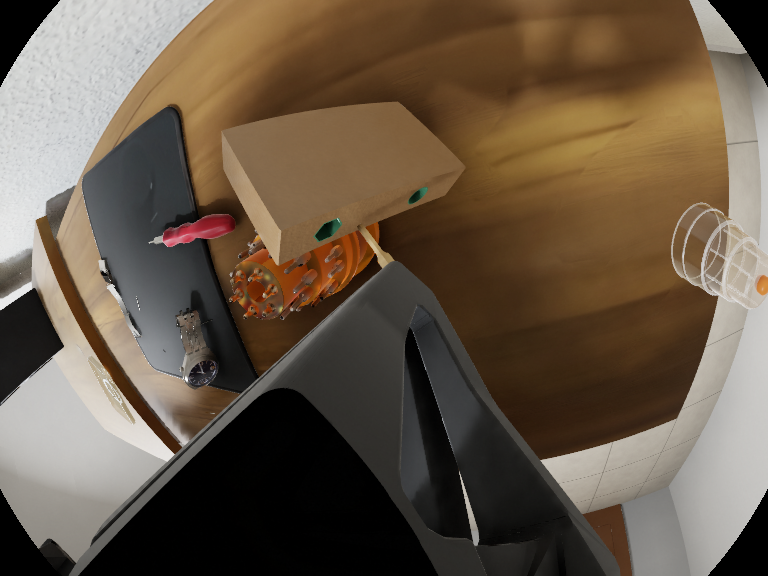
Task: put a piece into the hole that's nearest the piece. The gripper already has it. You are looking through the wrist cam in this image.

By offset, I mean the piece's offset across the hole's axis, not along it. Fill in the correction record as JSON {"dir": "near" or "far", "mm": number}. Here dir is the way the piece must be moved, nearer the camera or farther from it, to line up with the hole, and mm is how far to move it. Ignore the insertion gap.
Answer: {"dir": "near", "mm": 7.2}
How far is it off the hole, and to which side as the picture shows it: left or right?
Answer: 6.9 mm to the right
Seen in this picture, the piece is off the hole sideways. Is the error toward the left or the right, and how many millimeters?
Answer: Toward the right, 6.9 mm
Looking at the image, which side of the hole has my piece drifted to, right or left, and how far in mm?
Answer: Right, 6.9 mm
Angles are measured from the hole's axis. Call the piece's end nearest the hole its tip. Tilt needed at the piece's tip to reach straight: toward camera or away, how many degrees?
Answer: Away, 9°
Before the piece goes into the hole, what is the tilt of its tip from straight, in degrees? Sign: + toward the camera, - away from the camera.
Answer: +9°
